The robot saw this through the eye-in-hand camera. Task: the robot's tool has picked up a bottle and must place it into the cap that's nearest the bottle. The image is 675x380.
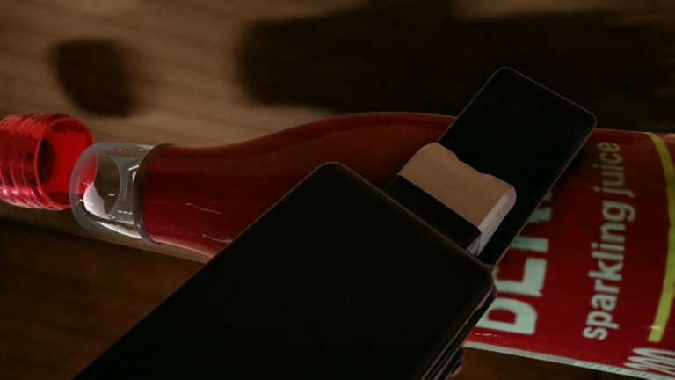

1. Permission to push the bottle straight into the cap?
No. Tilt the bottle's rear end 2° toward the top of the picture, pivoting on its leading end. Move the bottle 6 mm toward the top of the picture and 7 mm to the far side. Then slide it straight in.
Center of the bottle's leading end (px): x=100, y=186
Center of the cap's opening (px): x=68, y=162
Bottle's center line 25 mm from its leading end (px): x=183, y=196
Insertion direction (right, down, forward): [-0.98, -0.07, 0.20]
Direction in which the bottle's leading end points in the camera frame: [-0.97, -0.11, 0.21]
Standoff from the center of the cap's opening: 16 mm
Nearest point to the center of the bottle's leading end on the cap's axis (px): x=117, y=166
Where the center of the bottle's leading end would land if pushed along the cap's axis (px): x=49, y=182
